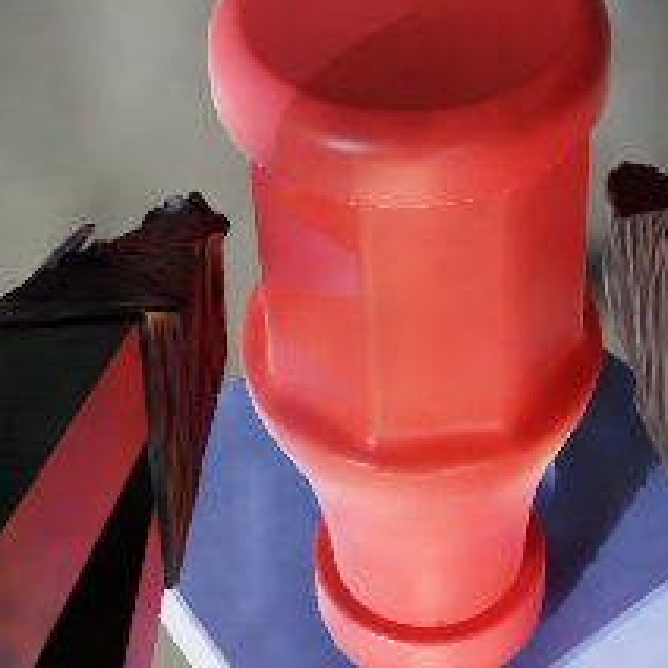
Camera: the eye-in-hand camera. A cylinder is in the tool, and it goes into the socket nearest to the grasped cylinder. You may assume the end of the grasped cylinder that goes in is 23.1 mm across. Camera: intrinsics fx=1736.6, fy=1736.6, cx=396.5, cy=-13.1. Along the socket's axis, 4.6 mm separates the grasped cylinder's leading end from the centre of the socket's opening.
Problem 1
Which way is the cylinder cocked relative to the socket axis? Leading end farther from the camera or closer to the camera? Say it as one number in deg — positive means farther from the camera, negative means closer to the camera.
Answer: 13
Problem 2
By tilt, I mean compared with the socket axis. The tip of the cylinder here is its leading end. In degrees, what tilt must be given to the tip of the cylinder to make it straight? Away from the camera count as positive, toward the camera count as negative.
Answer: -13°
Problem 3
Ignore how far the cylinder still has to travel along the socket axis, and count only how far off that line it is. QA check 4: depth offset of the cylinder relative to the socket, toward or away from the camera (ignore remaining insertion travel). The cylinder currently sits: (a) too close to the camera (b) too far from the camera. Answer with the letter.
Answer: a
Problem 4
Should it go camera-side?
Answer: No.
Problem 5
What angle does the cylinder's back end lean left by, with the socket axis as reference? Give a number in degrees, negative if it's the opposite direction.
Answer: -12
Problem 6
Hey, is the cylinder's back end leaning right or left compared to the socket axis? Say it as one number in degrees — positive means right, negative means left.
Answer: 12
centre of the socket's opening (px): (435, 497)
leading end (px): (430, 592)
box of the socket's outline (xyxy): [318, 411, 555, 594]
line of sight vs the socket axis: 49°
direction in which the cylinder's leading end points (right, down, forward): [0.03, 0.81, 0.59]
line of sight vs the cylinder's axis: 35°
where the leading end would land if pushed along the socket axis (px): (443, 624)
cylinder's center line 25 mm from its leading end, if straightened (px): (358, 408)
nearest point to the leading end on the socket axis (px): (424, 467)
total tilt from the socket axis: 18°
